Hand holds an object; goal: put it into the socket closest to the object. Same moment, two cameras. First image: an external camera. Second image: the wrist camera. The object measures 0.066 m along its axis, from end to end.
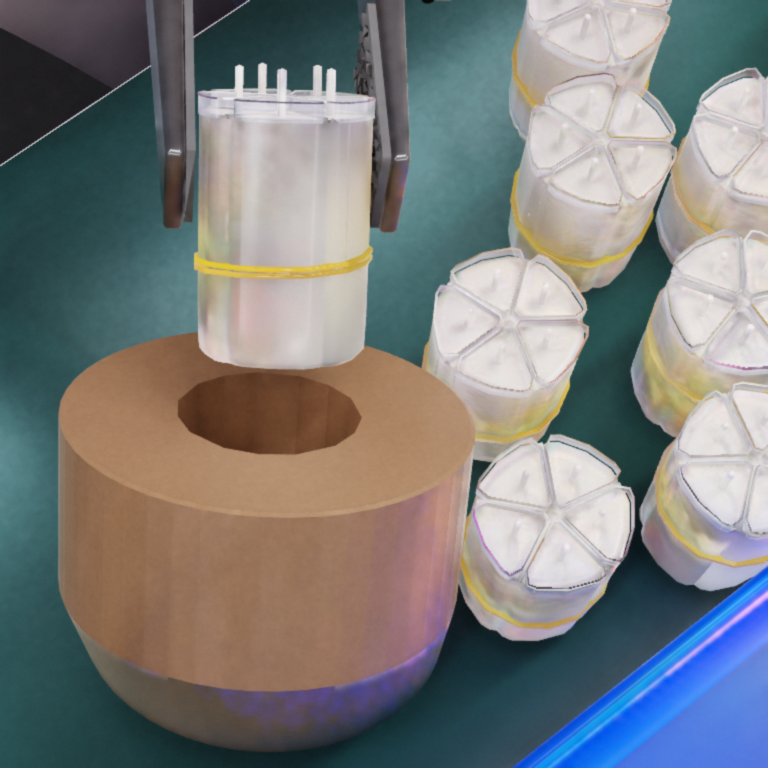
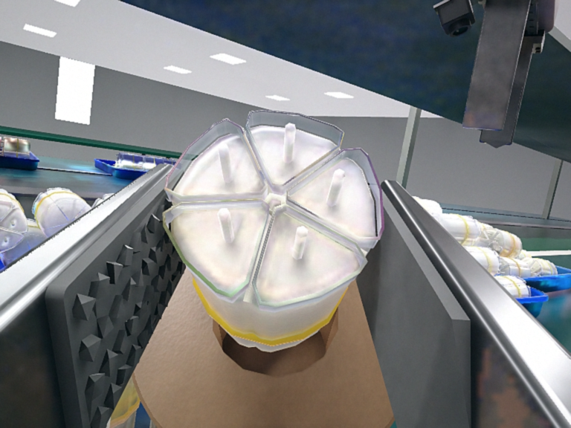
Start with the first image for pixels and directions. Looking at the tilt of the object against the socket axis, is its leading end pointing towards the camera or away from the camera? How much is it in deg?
Towards, 12 degrees
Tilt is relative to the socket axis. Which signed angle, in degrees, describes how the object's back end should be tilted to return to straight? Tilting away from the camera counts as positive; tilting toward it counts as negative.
-12°
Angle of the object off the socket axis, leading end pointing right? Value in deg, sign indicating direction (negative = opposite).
2
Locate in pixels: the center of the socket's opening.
(269, 411)
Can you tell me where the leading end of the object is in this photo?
(280, 353)
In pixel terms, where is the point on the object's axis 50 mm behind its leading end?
(285, 135)
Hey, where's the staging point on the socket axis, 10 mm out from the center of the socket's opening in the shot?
(271, 373)
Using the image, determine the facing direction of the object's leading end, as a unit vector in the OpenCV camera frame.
[-0.03, 0.97, 0.23]
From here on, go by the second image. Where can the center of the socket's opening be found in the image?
(275, 311)
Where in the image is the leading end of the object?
(271, 288)
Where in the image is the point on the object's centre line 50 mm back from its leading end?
(274, 217)
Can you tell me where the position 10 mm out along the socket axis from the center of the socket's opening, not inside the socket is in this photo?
(276, 297)
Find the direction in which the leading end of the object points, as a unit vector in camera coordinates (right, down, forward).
[-0.04, 0.45, 0.89]
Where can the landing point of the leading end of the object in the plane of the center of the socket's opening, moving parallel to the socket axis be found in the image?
(270, 310)
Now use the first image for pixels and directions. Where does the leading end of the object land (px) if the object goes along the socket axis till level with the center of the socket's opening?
(276, 412)
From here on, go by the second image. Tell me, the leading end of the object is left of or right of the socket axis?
Left
